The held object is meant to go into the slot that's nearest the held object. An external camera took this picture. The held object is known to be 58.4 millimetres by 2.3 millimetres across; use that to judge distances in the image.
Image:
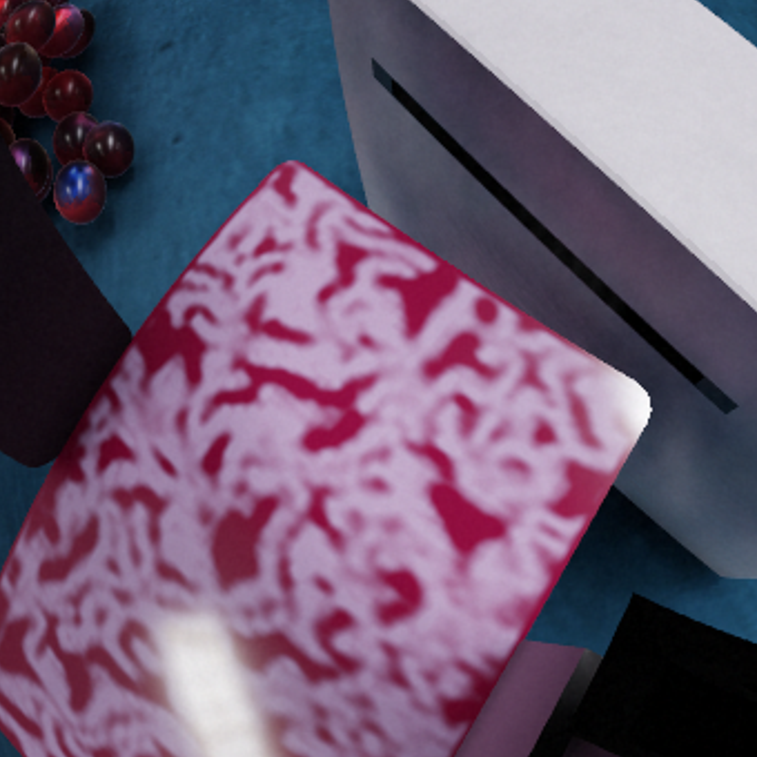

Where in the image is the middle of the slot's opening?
(526, 219)
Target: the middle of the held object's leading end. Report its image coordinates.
(452, 269)
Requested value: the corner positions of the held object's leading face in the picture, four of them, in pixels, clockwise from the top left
(292, 154), (656, 394), (651, 399), (296, 164)
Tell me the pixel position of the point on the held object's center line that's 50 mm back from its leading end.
(217, 620)
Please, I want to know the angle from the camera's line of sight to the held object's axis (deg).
71.4 degrees
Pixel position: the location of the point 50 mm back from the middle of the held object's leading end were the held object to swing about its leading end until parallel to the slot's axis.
(154, 553)
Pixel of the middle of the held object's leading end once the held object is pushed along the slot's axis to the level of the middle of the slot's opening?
(522, 213)
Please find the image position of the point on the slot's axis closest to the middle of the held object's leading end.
(457, 275)
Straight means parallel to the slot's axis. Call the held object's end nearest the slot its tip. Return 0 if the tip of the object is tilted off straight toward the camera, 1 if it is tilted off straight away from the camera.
1
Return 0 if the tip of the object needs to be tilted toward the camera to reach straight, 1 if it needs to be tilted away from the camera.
0
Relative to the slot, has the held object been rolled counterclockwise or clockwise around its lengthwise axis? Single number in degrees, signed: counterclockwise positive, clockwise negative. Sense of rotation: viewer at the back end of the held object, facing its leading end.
1.3
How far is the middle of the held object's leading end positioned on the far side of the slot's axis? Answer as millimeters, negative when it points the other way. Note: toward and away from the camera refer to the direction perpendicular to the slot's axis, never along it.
0
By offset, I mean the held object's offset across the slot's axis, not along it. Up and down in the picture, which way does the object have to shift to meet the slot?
Down
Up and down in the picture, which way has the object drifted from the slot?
Up
